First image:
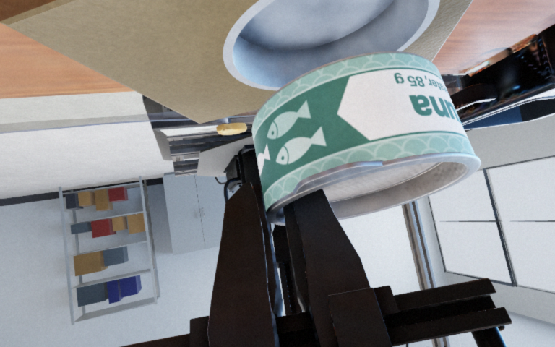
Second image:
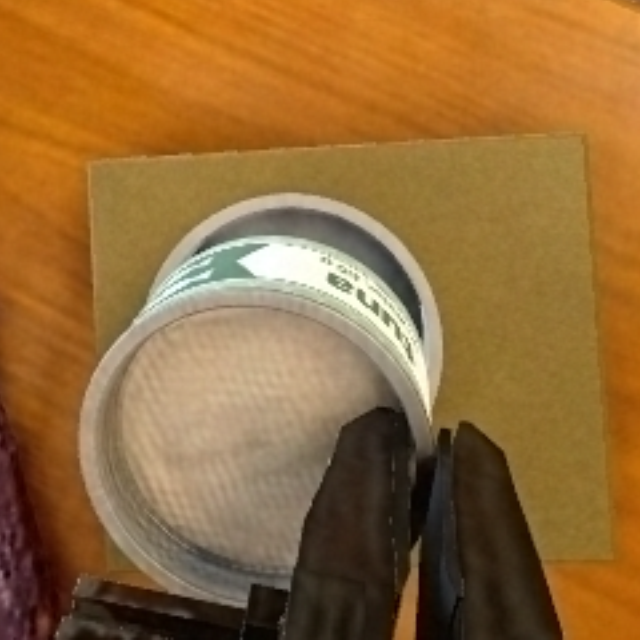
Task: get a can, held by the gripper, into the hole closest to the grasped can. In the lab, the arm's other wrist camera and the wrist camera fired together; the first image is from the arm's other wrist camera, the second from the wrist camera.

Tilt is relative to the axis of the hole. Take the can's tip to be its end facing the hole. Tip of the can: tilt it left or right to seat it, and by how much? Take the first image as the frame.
Right by 4°
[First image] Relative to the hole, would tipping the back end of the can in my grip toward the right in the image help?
No
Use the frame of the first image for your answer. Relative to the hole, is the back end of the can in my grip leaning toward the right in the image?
Yes
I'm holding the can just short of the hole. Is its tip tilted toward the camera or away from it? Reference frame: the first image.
Away from the camera.
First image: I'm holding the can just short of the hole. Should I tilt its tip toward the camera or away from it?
Toward the camera.
